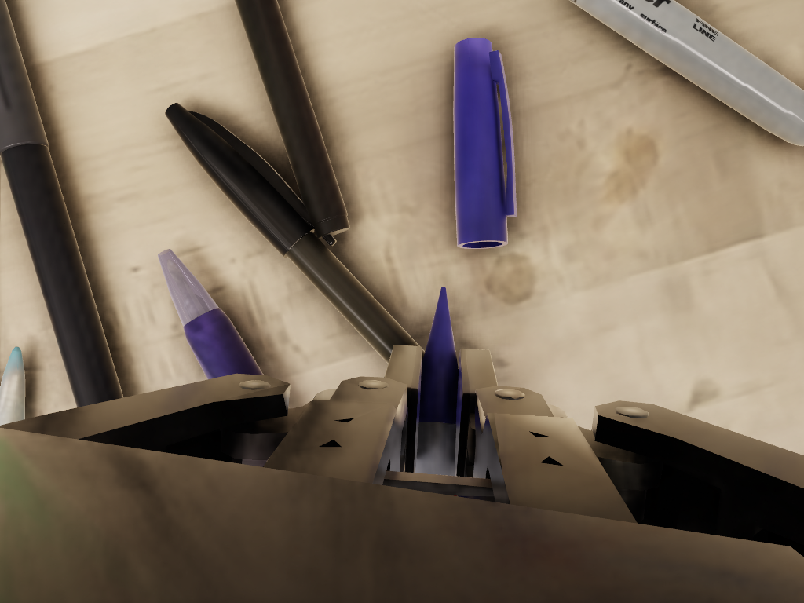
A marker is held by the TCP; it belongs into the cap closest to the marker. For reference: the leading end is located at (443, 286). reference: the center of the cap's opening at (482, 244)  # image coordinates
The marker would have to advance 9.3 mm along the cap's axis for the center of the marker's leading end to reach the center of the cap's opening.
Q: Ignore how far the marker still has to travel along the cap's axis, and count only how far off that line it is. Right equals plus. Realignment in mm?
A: 10 mm
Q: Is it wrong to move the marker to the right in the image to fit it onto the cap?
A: No
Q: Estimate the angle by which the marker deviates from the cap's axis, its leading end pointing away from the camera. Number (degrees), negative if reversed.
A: 11
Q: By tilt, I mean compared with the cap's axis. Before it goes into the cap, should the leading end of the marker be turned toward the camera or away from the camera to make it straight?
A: toward
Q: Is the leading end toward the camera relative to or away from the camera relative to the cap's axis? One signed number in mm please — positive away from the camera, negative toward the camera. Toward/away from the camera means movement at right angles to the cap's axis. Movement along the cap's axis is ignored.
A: 1
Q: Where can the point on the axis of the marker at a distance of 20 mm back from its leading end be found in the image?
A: (439, 371)
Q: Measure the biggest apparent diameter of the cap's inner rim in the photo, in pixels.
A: 40
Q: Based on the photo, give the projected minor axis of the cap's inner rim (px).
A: 6
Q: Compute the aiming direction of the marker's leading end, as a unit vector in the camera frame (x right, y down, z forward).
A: [0.06, -0.96, 0.27]
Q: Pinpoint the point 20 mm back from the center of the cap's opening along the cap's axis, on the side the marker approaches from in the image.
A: (486, 330)
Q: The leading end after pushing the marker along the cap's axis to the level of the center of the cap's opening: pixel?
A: (441, 247)
